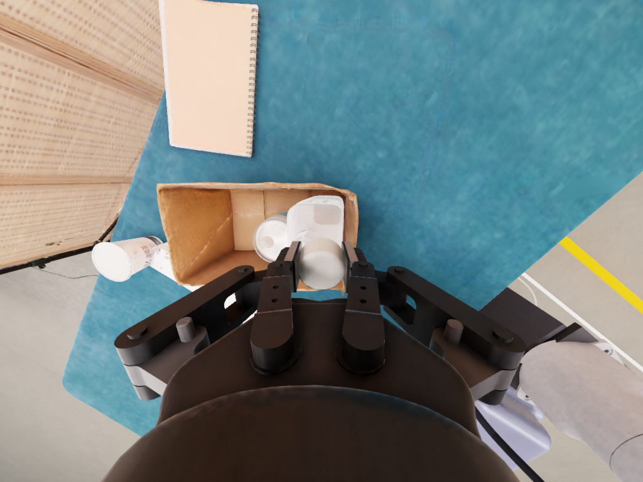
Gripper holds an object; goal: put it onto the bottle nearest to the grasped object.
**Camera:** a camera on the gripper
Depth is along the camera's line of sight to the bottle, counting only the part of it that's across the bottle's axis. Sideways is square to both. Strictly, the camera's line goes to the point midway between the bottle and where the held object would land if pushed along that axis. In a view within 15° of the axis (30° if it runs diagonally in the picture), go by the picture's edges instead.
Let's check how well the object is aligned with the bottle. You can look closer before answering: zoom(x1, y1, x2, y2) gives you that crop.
zoom(260, 190, 390, 320)
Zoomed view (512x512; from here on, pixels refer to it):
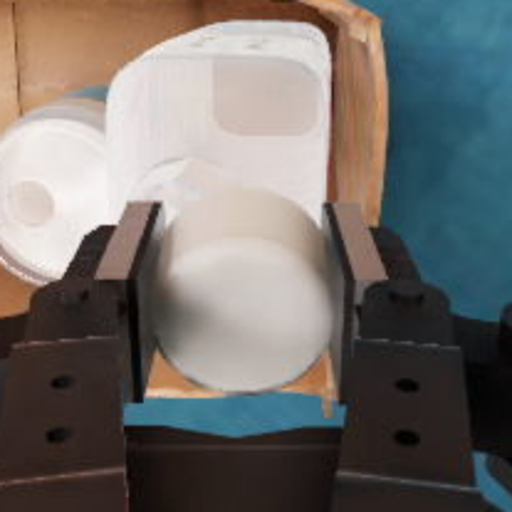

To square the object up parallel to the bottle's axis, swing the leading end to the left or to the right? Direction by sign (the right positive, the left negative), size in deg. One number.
+9

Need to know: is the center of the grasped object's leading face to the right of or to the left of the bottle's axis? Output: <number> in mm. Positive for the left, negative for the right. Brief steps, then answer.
Leading end at (243, 263), bottle at (178, 242)
Gap along the axis ≈ 4.2 mm
Pushed straight on, it lands at (245, 255)
Its miss has a component of 66.7 px to the right
Scale that way ≈ 5.1 px/mm
Offset = 66.7 / 5.1 = 13.1 mm
=> -13.1

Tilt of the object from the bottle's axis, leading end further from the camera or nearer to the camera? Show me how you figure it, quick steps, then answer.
Leading end at (243, 263)
20 mm back along its center line: (241, 322)
If it were straight, that would be at (229, 305)
The difference has a component of 11.6 px further from the camera
At about 5.45 px/mm, that's 11.6 / 5.45 = 2.1 mm
Its rear end leans asin(2.1 / 20) = 6° that way, so its leading end points nearer to the camera
=> Nearer
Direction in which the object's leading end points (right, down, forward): [0.02, -0.43, 0.90]
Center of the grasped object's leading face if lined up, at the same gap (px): (174, 249)
